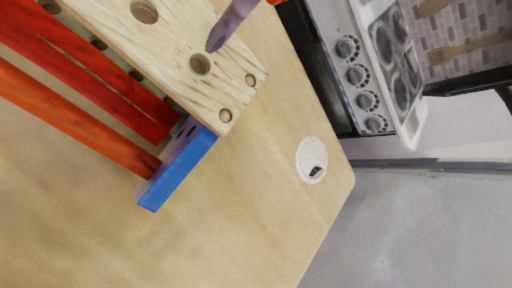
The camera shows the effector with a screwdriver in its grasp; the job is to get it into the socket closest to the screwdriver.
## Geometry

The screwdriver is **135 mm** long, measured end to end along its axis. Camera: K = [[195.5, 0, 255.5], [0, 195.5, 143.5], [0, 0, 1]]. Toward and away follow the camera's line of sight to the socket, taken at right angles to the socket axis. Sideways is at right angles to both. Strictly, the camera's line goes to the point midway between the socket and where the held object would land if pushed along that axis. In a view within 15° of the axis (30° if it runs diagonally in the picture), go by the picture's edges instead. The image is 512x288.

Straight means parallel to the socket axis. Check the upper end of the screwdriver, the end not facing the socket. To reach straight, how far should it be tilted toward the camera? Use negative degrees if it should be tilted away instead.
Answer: 7°

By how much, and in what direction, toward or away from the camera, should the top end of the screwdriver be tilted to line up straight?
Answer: 7° toward the camera

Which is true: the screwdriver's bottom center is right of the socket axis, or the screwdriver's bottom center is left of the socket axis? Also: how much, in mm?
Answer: Left, 1.7 mm

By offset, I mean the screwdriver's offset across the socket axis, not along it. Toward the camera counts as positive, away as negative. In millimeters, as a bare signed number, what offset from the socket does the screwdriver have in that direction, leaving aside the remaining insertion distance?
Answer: -2.2

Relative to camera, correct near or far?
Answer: Near

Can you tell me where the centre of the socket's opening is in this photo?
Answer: (200, 63)

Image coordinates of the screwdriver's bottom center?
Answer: (208, 50)

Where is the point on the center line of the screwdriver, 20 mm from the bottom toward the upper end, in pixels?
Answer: (223, 30)

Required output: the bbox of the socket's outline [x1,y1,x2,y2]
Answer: [189, 52, 210, 74]

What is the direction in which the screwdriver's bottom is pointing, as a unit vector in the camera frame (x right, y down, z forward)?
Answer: [-0.60, 0.16, 0.78]

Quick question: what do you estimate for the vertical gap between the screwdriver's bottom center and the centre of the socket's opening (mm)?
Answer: 14.4 mm
